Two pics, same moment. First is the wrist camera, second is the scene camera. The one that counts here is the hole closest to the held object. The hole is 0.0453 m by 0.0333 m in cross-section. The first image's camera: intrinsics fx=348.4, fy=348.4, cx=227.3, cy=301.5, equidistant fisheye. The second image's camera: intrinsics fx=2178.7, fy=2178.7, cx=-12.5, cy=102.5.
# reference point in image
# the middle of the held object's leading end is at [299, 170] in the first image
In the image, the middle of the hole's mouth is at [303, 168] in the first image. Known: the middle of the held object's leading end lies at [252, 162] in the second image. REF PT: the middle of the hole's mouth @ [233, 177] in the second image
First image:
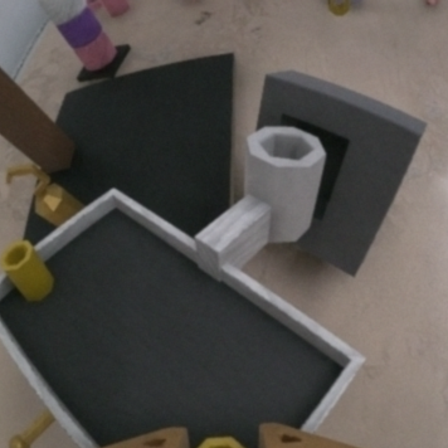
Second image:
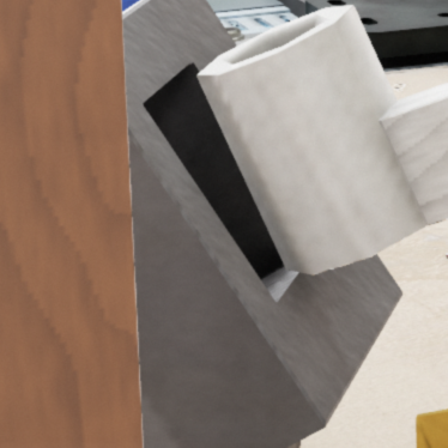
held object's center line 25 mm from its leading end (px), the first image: [267, 195]
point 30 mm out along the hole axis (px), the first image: [274, 191]
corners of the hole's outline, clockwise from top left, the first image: [282, 113], [349, 140], [321, 221], [264, 193]
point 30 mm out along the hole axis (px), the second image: [359, 101]
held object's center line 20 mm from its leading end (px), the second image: [342, 131]
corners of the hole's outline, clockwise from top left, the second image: [142, 103], [192, 61], [317, 247], [276, 303]
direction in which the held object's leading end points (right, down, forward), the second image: [-0.79, 0.31, 0.53]
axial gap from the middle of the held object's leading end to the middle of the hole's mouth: 5.2 mm
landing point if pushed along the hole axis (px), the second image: [231, 175]
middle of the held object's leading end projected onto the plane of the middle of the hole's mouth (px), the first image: [303, 167]
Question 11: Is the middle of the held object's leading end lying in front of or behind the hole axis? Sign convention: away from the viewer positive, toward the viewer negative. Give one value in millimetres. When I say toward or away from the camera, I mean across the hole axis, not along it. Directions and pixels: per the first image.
-0.5
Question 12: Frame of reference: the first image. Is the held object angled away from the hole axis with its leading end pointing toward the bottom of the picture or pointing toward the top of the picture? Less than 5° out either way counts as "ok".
ok
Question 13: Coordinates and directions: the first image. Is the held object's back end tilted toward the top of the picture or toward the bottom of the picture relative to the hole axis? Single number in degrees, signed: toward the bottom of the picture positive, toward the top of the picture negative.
1
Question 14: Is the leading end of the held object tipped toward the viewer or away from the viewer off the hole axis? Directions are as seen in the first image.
toward
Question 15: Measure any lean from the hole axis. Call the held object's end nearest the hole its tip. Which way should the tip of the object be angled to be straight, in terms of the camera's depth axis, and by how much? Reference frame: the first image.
Away from the camera, 12°
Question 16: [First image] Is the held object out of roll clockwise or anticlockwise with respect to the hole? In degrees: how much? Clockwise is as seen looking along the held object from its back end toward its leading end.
1° anticlockwise
